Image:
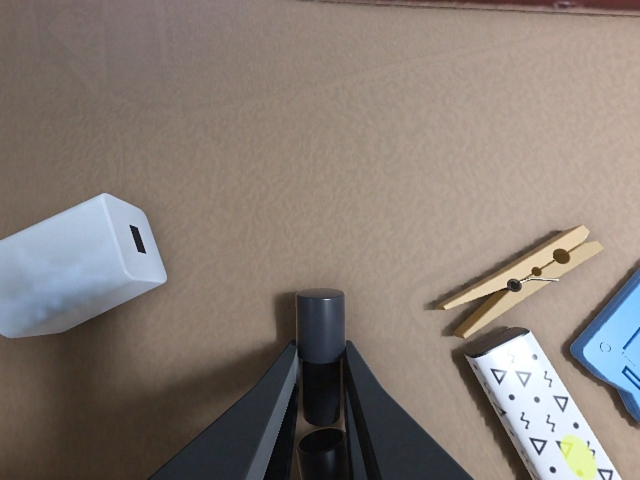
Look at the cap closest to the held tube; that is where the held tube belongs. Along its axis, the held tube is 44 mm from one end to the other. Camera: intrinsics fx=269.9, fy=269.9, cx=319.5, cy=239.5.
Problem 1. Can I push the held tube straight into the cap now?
No. Swing the held tube's back end 9° left and 15° to the far side, pivoting on its leading end. Move the held tube 1.9 mm left and 2.6 mm to the near side. Then push it straight in.

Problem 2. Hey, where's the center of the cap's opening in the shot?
[321, 439]

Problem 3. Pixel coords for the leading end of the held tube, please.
[321, 413]

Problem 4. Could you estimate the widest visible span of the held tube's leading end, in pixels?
38 px

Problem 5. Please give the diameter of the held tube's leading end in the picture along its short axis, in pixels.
25 px

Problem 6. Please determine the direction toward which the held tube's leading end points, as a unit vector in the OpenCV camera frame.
[0.01, 1.00, 0.02]

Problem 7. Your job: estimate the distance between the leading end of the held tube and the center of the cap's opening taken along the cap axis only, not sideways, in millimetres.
6.9 mm

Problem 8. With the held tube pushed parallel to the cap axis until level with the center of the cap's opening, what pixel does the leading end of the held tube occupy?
[325, 434]

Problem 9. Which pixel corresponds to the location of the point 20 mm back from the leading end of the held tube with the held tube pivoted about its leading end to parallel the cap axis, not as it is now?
[311, 354]

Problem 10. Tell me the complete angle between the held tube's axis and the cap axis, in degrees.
18°
